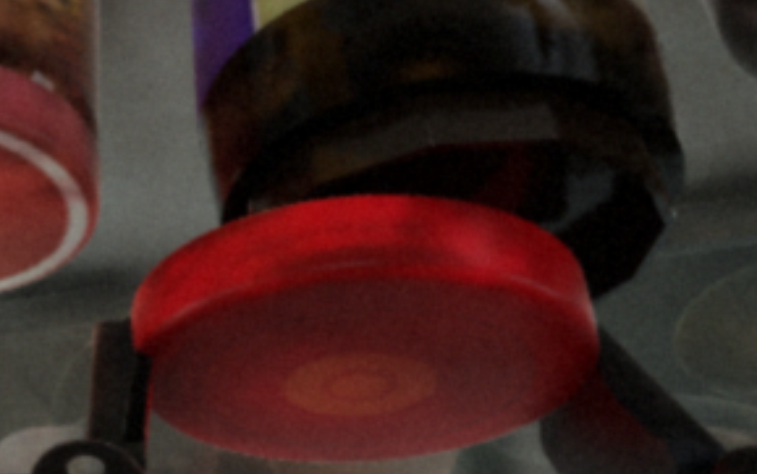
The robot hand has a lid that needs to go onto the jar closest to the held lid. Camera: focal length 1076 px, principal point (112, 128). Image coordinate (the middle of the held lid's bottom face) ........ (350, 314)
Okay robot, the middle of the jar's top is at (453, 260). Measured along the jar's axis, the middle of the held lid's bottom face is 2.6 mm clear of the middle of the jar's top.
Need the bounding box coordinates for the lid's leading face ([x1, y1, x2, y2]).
[132, 193, 582, 402]

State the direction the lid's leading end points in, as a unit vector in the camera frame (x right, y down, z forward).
[0.02, -0.80, 0.60]

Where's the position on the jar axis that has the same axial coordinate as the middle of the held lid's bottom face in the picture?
(456, 277)

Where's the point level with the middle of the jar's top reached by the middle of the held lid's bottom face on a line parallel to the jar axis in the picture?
(348, 299)

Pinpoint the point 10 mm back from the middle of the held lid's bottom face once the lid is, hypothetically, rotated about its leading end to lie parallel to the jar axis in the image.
(360, 378)

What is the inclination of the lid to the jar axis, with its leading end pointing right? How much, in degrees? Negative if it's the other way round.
1

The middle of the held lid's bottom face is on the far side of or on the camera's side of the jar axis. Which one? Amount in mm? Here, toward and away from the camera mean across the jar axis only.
far side, 6.7 mm

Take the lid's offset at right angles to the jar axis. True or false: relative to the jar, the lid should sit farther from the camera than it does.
False
